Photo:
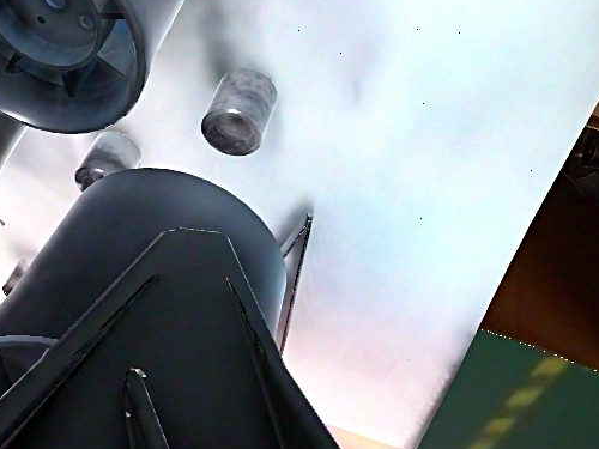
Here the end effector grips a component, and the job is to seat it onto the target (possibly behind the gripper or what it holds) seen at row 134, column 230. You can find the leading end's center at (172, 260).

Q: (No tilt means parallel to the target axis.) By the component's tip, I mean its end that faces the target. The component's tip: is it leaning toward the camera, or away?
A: away
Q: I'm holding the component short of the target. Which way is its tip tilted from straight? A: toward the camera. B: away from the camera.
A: B
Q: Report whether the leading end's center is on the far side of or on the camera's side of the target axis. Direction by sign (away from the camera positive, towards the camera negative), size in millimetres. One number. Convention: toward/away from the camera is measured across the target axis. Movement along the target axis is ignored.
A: -4.7
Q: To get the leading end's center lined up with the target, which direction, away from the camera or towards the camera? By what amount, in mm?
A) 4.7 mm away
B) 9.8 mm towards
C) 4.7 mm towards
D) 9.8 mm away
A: A
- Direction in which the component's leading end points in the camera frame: [0.32, -0.58, 0.75]
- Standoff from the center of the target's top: 49.4 mm
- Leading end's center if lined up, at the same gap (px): (172, 272)
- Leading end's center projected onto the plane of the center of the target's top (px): (231, 122)
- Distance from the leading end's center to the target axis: 4.8 mm
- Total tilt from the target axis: 11.1°
